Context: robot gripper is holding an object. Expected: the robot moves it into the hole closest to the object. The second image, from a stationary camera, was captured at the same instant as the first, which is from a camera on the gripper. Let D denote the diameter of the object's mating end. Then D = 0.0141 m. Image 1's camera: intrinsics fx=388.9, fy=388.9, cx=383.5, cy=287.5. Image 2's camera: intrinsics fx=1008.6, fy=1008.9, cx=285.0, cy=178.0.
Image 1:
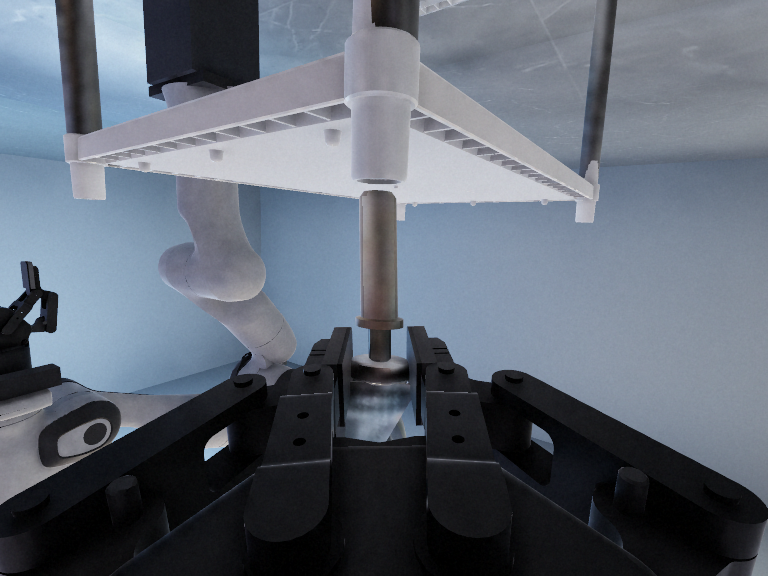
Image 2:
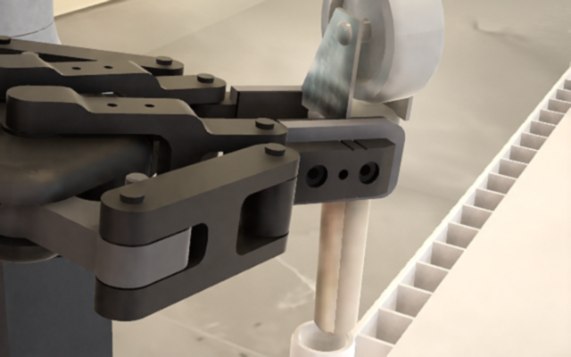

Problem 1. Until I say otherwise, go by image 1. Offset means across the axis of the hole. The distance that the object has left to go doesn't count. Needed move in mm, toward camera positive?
3.2 mm

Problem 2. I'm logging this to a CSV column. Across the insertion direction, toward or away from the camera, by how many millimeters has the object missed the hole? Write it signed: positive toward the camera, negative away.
-3.2

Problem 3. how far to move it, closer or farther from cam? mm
closer, 3.2 mm
